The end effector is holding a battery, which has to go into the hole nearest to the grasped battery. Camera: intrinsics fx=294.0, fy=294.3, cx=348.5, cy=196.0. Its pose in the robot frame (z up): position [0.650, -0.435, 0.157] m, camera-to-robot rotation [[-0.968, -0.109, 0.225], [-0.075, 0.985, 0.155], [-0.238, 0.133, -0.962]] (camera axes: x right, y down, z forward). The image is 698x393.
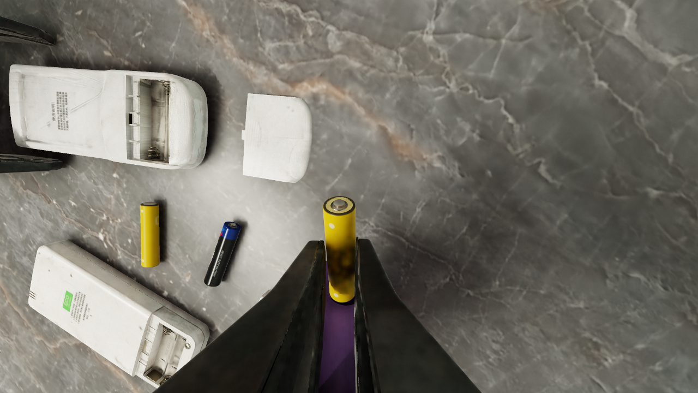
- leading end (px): (342, 293)
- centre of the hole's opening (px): (346, 289)
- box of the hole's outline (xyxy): [327, 274, 365, 305]
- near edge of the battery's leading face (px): (343, 304)
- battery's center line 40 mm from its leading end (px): (339, 211)
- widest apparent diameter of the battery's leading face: 26 px
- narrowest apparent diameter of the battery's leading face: 22 px
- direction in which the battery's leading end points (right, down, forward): [0.01, 0.82, 0.57]
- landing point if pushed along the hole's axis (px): (342, 297)
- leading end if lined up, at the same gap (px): (346, 285)

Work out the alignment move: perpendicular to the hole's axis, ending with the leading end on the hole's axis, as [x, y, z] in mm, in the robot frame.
[-0.4, -1.8, -3.5]

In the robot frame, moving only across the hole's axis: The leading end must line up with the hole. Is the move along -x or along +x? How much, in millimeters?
-x, 0.4 mm

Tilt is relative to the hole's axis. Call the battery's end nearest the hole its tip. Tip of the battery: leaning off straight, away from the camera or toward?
Toward

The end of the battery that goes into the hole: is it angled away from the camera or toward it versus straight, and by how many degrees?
Toward the camera, 2°

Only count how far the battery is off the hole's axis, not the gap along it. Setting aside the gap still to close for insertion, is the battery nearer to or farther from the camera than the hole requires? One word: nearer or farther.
nearer

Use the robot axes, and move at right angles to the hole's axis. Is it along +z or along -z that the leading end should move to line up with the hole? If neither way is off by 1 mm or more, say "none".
-z
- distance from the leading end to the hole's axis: 4.0 mm
